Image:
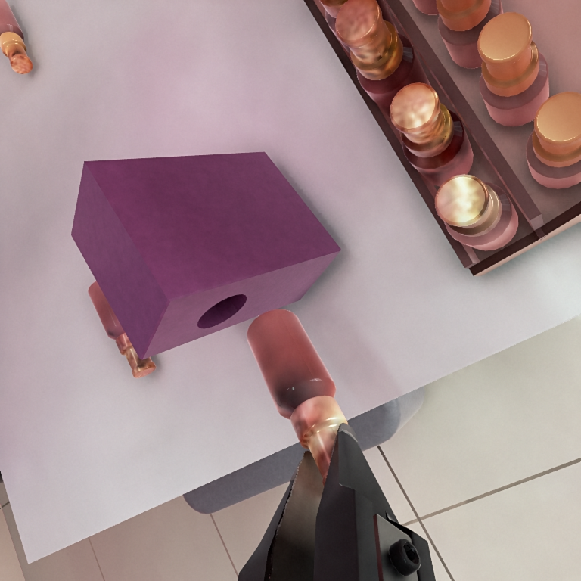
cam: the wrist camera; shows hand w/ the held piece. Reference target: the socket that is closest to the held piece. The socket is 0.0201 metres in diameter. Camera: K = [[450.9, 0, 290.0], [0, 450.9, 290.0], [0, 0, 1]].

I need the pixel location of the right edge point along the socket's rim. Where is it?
[246, 296]
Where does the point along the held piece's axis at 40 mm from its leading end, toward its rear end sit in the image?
[318, 423]
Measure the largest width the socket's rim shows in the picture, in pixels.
57 px
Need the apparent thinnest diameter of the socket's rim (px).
19 px
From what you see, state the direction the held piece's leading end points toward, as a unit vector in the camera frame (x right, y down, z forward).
[-0.36, -0.63, 0.68]
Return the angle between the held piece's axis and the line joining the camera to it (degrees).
50 degrees
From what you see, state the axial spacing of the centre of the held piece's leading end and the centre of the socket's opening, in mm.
15.1 mm
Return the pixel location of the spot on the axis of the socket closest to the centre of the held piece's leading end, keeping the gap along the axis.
[244, 346]
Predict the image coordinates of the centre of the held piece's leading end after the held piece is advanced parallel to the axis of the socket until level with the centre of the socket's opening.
[248, 292]
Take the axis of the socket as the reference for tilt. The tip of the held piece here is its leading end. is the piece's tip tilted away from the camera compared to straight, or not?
yes
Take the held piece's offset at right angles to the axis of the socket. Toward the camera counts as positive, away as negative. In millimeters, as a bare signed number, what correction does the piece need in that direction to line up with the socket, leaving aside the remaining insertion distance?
-1.9
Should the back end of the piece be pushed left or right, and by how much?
Right, 7°
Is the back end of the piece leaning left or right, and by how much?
Left, 7°
